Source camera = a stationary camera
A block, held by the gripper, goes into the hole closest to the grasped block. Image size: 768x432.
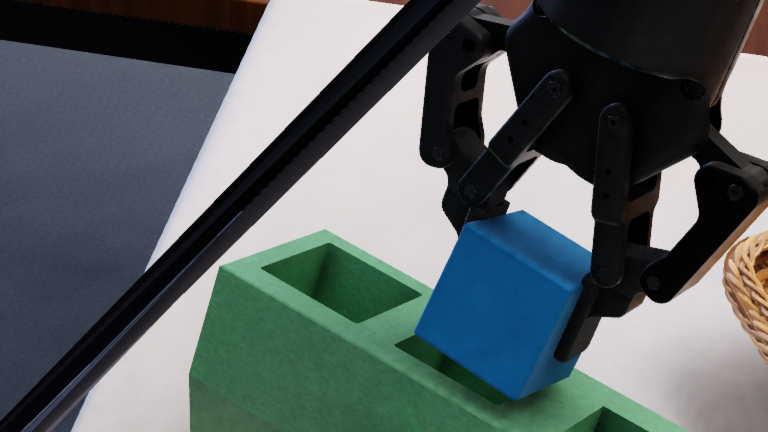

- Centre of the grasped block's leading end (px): (491, 356)
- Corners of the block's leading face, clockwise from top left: (411, 333), (470, 313), (569, 378), (514, 403)
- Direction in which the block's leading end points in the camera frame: [-0.39, 0.86, 0.33]

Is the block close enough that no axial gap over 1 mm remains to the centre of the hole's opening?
No
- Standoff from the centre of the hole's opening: 9.2 mm
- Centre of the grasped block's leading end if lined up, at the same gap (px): (484, 338)
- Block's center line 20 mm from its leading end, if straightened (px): (507, 311)
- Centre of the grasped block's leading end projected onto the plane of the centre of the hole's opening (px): (484, 376)

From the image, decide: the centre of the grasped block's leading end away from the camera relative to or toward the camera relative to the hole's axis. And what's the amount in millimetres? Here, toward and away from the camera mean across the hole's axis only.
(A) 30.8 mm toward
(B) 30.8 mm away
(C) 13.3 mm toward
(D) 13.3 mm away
C

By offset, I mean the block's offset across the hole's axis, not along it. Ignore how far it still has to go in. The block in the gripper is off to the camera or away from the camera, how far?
To the camera, 13.3 mm.

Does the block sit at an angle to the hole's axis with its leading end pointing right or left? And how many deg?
6 degrees left

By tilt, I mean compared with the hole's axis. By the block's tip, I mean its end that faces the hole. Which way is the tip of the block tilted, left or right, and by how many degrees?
Left, 6 degrees

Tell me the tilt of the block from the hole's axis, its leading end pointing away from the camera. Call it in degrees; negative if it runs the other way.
-4

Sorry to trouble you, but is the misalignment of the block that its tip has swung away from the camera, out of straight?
No

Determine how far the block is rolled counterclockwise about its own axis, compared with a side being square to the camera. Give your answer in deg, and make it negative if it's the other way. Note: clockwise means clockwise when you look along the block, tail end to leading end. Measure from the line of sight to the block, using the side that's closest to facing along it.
-18
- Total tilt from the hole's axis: 7 degrees
